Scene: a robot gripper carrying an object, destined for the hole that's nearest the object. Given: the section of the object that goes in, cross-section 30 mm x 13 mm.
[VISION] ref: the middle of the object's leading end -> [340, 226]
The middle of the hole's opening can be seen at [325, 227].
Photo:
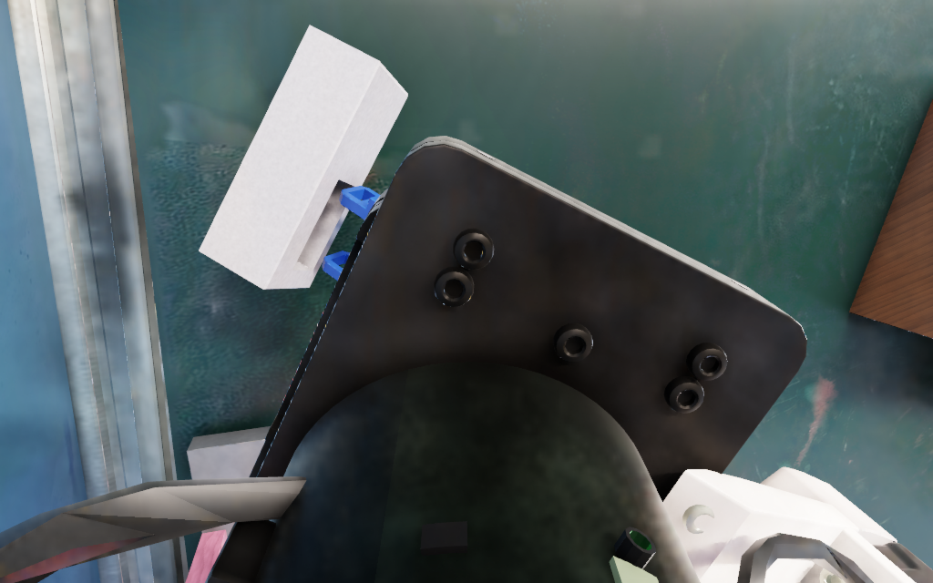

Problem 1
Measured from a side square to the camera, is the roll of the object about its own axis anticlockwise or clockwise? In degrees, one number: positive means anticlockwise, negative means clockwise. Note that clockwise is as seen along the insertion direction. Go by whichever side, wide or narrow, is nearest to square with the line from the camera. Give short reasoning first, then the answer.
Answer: Across its leading end, its midline runs from [330, 262] to [351, 187]
Square to the camera, that would run from [315, 262] to [365, 189]
So it's rolled about 33° anticlockwise
Final answer: 33
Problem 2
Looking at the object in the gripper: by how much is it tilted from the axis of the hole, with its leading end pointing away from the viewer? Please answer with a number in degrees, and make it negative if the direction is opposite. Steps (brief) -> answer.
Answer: Leading end at [340, 226]
10 mm back along its center line: [362, 240]
If it were straight, that would be at [365, 240]
The difference has a component of 1.8 px toward the viewer
At about 0.97 px/mm, that's 1.8 / 0.97 = 1.9 mm
Its rear end leans asin(1.9 / 10) = 11° that way, so its leading end points away from the viewer
Final answer: 11
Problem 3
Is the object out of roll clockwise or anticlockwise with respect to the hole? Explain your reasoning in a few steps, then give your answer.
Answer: Across its leading end, its midline runs from [330, 262] to [351, 187]
Matched to the hole, that would run from [318, 263] to [362, 188]
So it's rolled about 24° anticlockwise
Final answer: Anticlockwise
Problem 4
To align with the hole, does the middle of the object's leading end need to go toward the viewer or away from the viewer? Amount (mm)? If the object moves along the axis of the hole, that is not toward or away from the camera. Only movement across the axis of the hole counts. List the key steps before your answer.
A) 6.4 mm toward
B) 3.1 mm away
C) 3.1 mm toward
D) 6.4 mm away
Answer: Leading end at [340, 226], hole at [325, 227]
Gap along the axis ≈ 1.9 mm
Pushed straight in, it lands at [335, 223]
Its miss has a component of 7.4 px away from the viewer
Scale that way ≈ 1.15 px/mm
Offset = 7.4 / 1.15 = 6.4 mm
Final answer: A
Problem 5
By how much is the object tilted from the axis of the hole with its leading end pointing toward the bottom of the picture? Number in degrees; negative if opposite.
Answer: -4
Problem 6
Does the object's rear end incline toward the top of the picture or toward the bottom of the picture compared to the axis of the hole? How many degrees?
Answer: Down, 4 degrees
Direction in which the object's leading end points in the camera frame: [-0.79, -0.52, 0.32]
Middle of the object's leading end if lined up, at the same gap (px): [329, 230]
